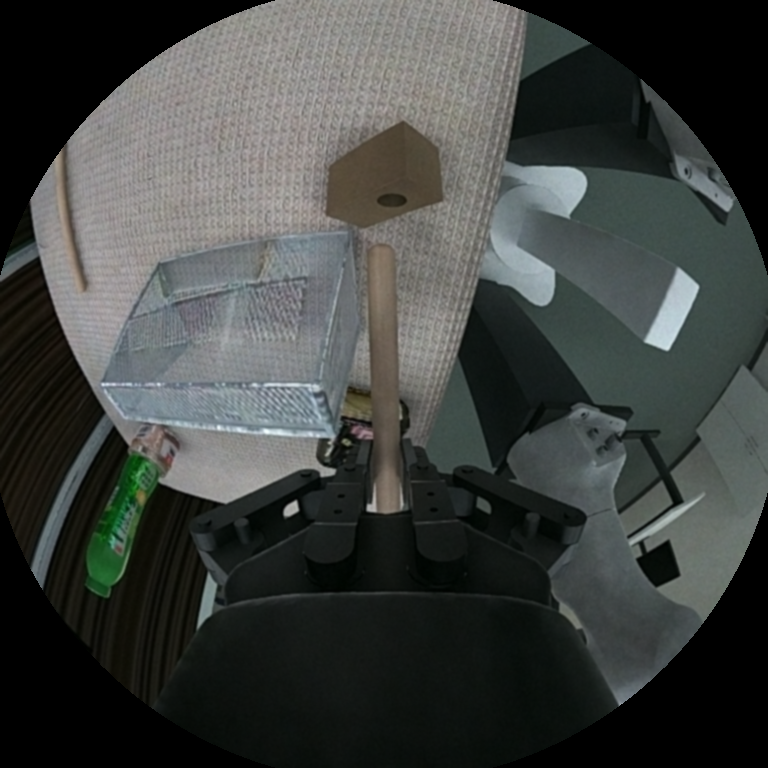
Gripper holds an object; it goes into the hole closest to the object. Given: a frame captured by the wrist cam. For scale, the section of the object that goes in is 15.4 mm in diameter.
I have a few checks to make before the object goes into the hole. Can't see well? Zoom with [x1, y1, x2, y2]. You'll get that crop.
[270, 130, 470, 330]
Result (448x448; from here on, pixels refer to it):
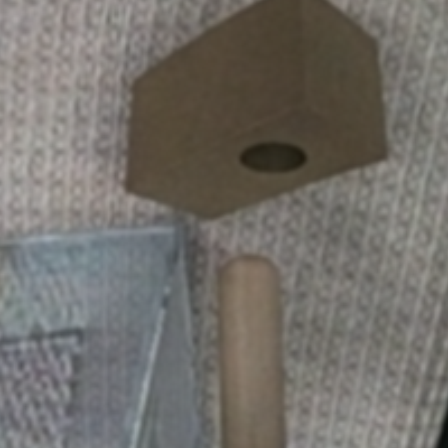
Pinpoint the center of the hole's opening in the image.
(273, 158)
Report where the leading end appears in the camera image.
(248, 259)
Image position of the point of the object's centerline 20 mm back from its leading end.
(250, 337)
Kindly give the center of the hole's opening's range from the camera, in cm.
16.1 cm
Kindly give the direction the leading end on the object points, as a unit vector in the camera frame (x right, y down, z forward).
[-0.03, -0.99, -0.14]
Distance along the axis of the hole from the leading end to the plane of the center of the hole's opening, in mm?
26.4 mm
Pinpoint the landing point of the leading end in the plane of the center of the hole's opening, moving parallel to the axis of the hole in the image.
(247, 166)
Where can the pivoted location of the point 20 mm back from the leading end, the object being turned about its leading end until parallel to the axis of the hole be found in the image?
(248, 337)
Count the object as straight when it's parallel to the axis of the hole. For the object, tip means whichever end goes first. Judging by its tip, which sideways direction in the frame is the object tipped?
Left
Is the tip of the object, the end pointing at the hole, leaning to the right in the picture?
No
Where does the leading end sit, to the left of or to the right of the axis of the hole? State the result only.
Left
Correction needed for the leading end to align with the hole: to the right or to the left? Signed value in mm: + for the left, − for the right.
-6.3
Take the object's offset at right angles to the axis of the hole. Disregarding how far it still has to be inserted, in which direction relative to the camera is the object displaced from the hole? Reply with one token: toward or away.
away
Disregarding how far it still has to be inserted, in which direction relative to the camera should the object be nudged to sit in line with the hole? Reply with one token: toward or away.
toward
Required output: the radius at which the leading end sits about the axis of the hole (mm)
7.7
